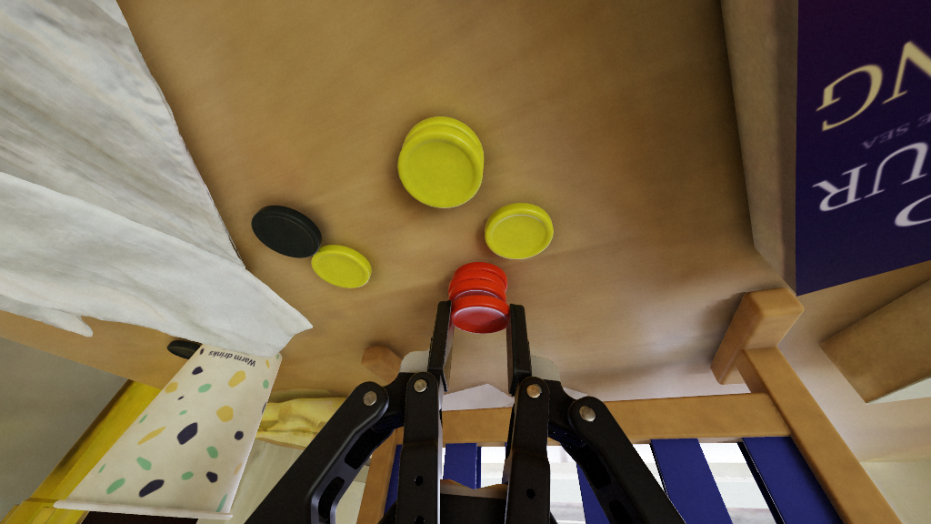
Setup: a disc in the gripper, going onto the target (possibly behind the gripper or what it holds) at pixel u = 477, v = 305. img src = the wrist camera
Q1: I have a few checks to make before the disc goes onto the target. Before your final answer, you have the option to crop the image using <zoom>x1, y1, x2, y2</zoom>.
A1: <zoom>430, 260, 540, 370</zoom>
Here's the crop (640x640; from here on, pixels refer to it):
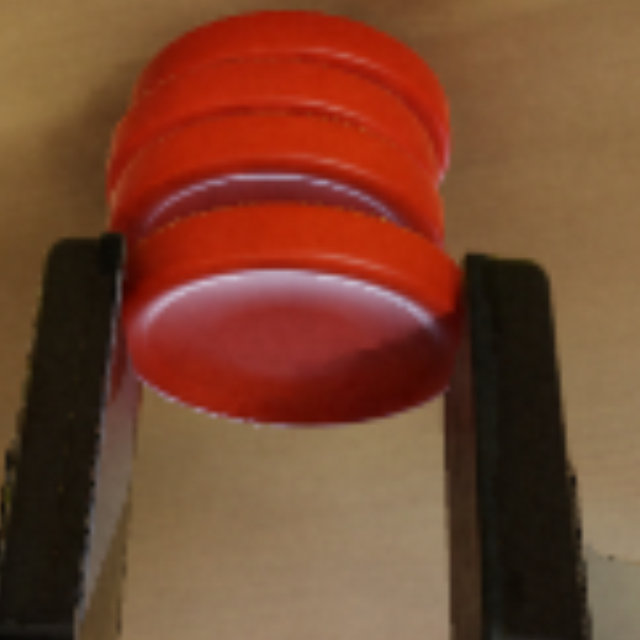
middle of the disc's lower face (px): (292, 294)
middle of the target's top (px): (274, 262)
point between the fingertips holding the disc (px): (290, 302)
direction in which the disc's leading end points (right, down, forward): [0.07, -0.78, 0.62]
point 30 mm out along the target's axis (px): (263, 568)
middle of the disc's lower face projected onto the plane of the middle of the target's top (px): (294, 231)

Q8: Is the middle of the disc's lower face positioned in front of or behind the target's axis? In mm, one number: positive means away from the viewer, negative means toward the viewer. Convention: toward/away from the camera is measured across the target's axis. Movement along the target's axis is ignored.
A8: -5.1

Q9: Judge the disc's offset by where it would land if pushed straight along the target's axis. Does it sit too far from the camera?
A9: No.

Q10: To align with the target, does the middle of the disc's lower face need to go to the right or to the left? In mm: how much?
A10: left, 1.7 mm

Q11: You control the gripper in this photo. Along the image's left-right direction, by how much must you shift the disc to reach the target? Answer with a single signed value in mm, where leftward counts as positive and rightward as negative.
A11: +1.7 mm

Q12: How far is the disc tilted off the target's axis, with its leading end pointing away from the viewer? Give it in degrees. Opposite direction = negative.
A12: -4.1

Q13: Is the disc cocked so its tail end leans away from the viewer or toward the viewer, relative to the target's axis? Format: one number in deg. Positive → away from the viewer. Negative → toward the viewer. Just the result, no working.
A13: +4.1

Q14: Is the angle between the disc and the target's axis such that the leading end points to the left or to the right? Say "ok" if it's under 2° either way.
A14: ok

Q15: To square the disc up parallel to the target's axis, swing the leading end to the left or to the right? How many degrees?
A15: left, 0.6°
